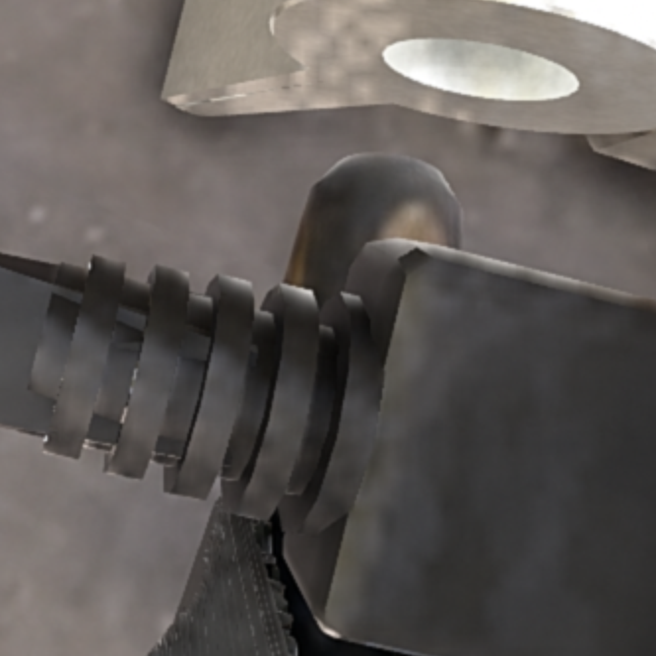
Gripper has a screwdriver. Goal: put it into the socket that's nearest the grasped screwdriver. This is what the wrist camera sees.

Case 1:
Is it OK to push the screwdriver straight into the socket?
No. Tilt the screwdriver's tail end 3 degrees left and 14 degrees to the far side, pivoting on its leading end. Move the screwdriver 8.9 mm right and 3.9 mm to the near side. Then guide it straight in.
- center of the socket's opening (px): (478, 71)
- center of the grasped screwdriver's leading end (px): (391, 168)
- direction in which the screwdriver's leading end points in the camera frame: [0.21, -0.90, 0.39]
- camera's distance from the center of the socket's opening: 16.2 cm
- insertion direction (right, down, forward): [0.23, -0.96, 0.16]
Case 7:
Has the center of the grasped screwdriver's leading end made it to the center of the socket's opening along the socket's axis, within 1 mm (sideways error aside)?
no
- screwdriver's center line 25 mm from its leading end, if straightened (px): (353, 344)
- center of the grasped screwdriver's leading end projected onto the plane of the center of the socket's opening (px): (412, 67)
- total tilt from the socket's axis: 14 degrees
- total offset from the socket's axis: 9.7 mm
